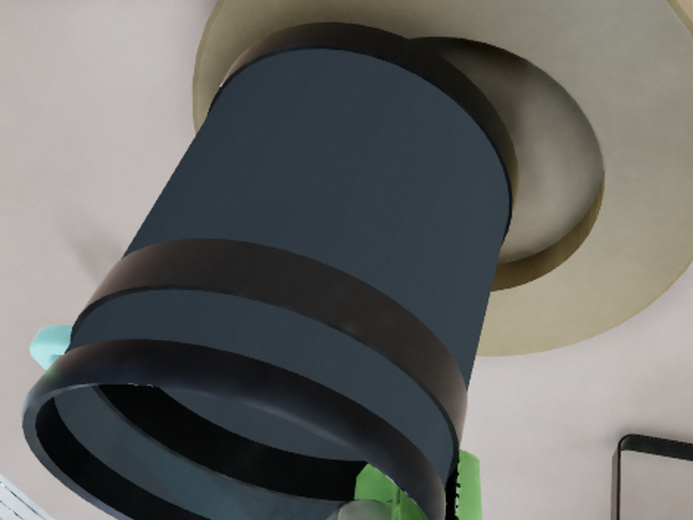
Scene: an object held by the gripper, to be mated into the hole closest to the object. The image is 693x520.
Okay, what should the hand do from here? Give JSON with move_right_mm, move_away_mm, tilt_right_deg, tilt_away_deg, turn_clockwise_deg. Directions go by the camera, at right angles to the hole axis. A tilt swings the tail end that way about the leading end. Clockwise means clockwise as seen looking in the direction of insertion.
{"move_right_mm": 22.8, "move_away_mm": 2.6, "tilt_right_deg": 1, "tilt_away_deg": -5, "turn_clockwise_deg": 0}
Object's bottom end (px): (367, 164)
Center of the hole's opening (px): (451, 183)
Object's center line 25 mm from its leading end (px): (341, 230)
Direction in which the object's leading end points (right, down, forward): [0.19, -0.79, 0.58]
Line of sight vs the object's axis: 43°
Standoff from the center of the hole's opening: 7.7 mm
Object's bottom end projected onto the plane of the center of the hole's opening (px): (374, 148)
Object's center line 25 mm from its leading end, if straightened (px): (344, 224)
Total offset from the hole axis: 23.0 mm
